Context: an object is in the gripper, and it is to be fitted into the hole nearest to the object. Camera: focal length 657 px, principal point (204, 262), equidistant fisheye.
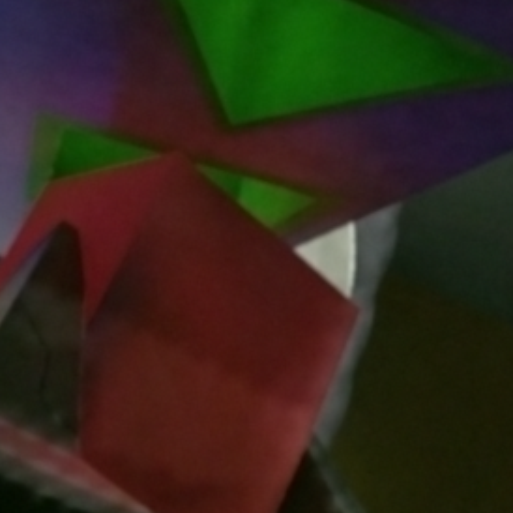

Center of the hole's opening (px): (162, 199)
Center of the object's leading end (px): (195, 240)
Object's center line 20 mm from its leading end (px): (150, 330)
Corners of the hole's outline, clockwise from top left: (61, 127), (317, 199), (230, 248), (44, 201)
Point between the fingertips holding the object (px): (151, 311)
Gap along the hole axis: 11 mm
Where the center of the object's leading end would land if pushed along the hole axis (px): (205, 188)
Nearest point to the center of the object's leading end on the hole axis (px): (152, 247)
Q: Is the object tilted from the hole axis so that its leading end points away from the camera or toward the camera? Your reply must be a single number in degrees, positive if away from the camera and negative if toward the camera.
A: 4
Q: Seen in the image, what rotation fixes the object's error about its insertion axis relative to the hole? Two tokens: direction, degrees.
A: anticlockwise 22
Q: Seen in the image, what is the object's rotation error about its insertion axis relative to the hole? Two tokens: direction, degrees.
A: clockwise 22
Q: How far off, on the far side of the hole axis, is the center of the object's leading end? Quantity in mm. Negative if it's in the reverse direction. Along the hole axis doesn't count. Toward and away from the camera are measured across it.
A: -13
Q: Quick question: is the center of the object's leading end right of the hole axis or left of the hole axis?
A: Right
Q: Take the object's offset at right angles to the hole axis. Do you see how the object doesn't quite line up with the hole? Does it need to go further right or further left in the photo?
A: It needs to go further left.
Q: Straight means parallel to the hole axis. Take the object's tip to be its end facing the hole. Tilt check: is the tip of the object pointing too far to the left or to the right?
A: right
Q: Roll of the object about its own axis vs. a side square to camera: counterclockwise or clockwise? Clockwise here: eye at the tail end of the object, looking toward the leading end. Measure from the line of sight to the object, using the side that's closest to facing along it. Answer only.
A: Clockwise
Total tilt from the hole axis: 16°
